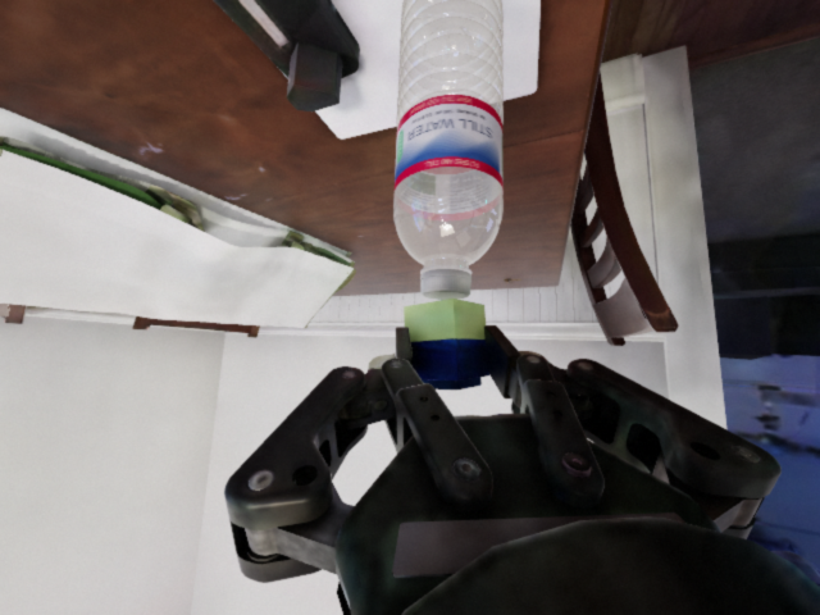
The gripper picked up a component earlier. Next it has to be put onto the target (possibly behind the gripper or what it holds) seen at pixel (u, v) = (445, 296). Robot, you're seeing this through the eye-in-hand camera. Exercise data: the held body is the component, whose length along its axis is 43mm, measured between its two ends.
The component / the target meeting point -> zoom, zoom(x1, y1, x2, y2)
zoom(360, 270, 510, 420)
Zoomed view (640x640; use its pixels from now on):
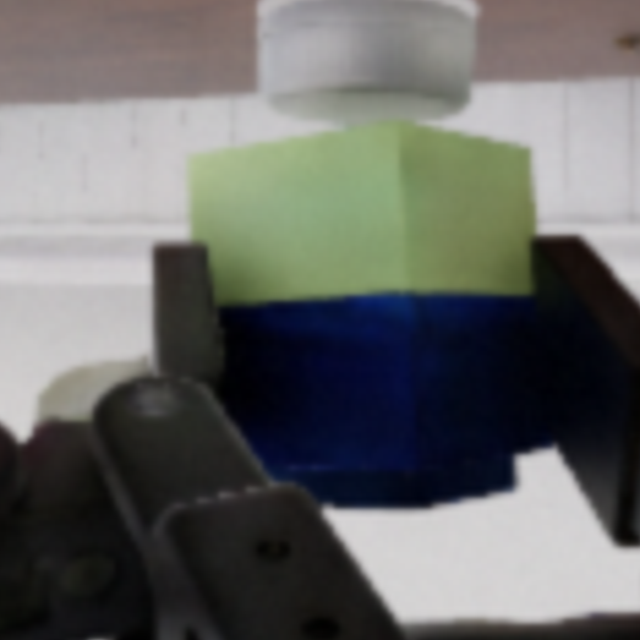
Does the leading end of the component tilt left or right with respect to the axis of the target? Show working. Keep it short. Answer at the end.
Leading end at (360, 150)
30 mm back along its center line: (373, 388)
If it were straight, that would be at (355, 388)
The difference has a component of 17.7 px right
At about 8.09 px/mm, that's 17.7 / 8.09 = 2.2 mm
Its rear end leans asin(2.2 / 30) = 4° that way, so its leading end points left
Final answer: Left
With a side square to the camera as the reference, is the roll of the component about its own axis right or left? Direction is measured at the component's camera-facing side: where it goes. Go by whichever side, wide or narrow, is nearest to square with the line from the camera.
Left
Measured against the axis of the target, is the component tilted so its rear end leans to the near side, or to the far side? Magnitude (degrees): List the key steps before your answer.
If it were straight, the component would be seen about 81° from end-on
It's seen about 81° from end-on
Its rear end leans 81 - 81 = 0°
Final answer: 0°
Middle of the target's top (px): (364, 109)
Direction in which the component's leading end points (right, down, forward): [-0.04, -0.99, 0.15]
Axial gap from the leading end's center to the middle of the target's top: 6.2 mm
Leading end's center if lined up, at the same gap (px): (363, 156)
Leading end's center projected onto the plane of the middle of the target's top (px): (361, 102)
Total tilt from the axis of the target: 4°
